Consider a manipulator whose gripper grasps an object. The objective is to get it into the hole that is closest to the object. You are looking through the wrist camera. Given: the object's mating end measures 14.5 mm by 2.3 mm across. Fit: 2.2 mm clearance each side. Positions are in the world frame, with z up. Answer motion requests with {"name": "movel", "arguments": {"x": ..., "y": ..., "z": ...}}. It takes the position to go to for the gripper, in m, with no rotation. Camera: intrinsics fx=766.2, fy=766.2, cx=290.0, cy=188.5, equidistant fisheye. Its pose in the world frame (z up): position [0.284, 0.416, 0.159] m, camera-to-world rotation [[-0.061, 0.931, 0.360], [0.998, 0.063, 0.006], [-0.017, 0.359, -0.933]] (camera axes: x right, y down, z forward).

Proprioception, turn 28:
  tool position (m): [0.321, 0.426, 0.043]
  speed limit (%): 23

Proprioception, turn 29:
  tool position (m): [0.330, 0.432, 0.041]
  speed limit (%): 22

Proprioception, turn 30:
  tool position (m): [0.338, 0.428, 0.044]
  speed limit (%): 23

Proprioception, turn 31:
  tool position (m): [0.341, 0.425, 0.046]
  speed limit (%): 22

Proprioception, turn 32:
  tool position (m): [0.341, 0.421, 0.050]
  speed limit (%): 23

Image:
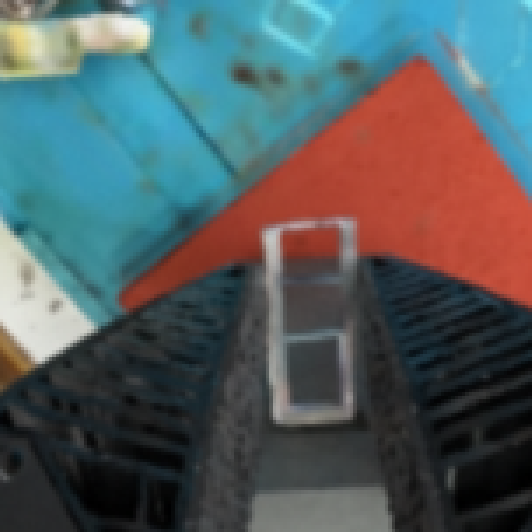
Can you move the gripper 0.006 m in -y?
{"name": "movel", "arguments": {"x": 0.341, "y": 0.415, "z": 0.050}}

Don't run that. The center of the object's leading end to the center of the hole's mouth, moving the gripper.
{"name": "movel", "arguments": {"x": 0.343, "y": 0.422, "z": 0.048}}
